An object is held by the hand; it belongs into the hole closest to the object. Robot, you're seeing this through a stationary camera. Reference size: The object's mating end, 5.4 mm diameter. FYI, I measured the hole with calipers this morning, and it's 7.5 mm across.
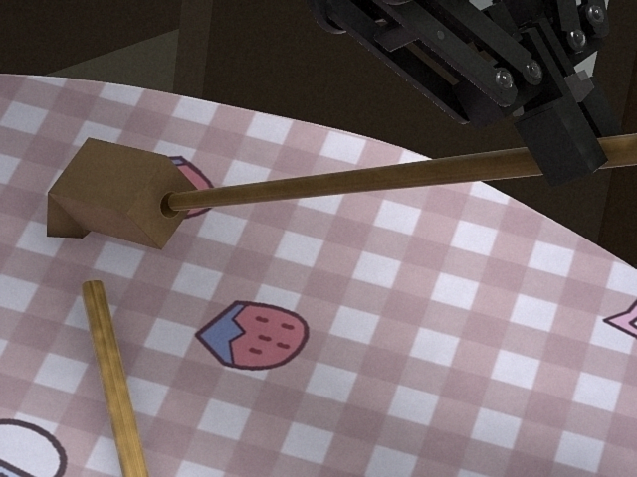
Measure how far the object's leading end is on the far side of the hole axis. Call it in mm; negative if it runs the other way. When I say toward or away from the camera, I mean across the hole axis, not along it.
-1.6
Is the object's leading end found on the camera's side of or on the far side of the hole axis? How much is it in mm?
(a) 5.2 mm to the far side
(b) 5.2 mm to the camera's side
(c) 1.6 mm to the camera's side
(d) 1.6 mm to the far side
c
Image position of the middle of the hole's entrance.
(170, 204)
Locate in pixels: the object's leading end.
(172, 202)
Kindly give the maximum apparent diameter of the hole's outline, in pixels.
26 px
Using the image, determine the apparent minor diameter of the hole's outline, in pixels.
20 px
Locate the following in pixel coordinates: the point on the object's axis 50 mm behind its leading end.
(290, 188)
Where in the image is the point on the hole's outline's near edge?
(160, 202)
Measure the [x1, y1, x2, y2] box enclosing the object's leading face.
[166, 193, 179, 210]
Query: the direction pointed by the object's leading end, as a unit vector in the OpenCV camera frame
[-0.69, 0.06, 0.72]
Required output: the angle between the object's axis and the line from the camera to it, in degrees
40.8°
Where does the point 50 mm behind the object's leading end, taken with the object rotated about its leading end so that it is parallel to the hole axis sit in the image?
(283, 230)
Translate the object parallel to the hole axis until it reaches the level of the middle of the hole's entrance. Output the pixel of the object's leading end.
(167, 200)
